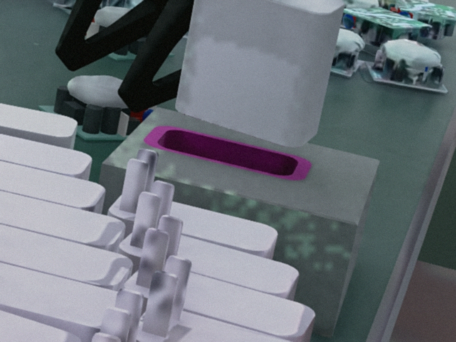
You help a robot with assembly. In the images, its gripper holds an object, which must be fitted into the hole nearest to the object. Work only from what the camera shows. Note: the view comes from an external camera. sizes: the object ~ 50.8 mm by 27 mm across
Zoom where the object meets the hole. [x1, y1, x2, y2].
[70, 0, 330, 260]
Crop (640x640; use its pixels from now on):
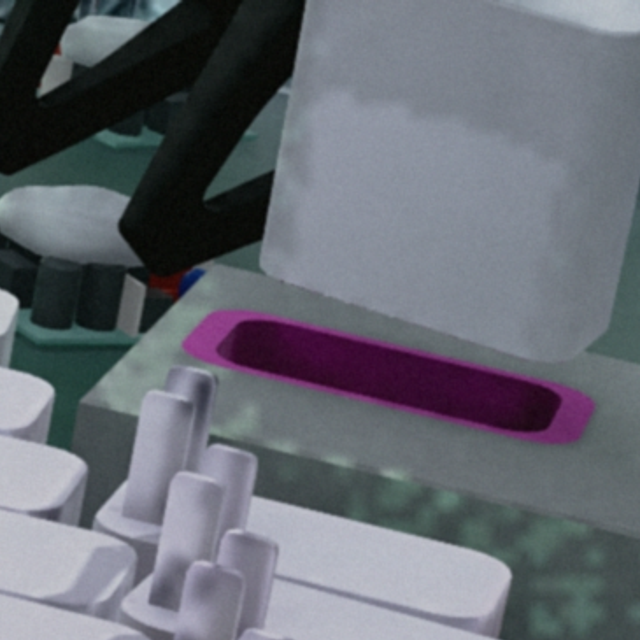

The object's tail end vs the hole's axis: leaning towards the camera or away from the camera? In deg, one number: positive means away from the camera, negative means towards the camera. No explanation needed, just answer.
-5

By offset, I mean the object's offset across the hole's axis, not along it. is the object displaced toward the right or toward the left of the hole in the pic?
toward the right

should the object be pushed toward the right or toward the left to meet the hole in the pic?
toward the left

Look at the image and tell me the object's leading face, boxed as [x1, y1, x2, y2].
[244, 225, 619, 371]

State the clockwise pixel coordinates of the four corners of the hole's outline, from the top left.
[245, 313], [568, 391], [542, 438], [206, 357]

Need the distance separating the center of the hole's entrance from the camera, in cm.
60.0 cm

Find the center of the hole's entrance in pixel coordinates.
[390, 374]

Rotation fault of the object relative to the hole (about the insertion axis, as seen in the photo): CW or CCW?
CW

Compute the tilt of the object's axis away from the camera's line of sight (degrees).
70

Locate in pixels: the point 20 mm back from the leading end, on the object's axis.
[458, 172]

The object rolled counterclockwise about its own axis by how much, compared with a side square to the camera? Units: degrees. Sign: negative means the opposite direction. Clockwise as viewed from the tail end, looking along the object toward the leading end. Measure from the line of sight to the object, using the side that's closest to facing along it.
-18

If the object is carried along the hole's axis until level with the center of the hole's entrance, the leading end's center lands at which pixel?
[415, 381]

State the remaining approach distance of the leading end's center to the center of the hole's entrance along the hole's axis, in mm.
13.6 mm

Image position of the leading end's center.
[433, 296]
